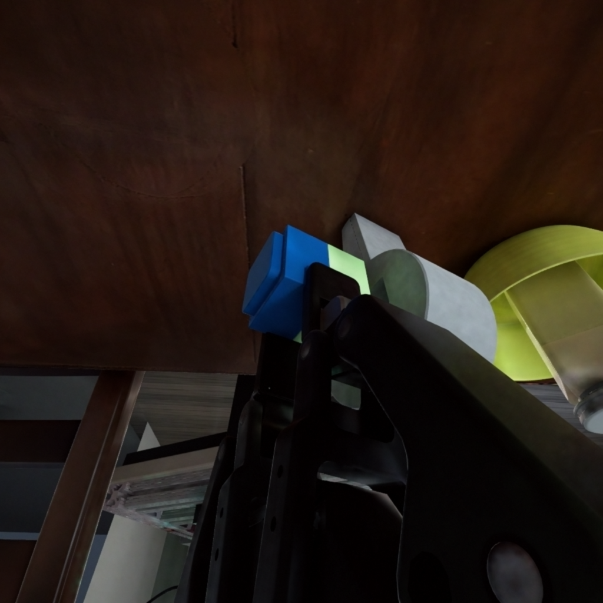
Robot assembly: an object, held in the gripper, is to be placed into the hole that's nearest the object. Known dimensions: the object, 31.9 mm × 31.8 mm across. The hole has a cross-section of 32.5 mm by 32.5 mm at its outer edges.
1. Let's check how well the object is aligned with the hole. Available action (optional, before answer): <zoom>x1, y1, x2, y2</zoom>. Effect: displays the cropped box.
<zoom>220, 220, 430, 430</zoom>
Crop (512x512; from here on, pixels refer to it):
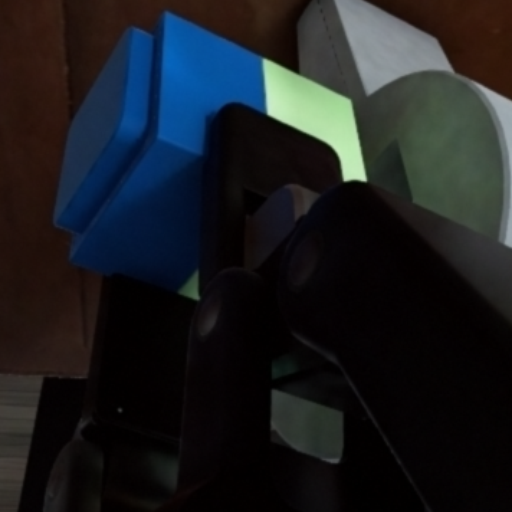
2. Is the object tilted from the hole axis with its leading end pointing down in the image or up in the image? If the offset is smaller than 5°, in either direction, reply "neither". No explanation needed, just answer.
neither
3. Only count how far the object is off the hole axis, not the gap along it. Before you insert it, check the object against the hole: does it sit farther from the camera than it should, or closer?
Farther
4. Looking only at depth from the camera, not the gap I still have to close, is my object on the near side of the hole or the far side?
It's on the far side.
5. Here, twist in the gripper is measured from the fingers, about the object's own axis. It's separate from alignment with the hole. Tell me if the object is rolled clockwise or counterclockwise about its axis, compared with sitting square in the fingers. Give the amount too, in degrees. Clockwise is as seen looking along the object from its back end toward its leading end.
Clockwise, 1°
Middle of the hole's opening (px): (355, 254)
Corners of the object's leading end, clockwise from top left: (351, 98), (376, 228), (265, 331), (257, 204)
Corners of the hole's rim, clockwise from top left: (396, 136), (431, 271), (313, 374), (298, 241)
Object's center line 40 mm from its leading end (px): (107, 132)
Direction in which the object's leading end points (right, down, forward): [0.87, 0.34, 0.35]
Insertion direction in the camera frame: [0.88, 0.35, 0.33]
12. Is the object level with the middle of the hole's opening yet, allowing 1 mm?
No
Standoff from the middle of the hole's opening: 10.5 mm
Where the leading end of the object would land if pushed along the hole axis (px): (355, 233)
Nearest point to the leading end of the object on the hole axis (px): (307, 235)
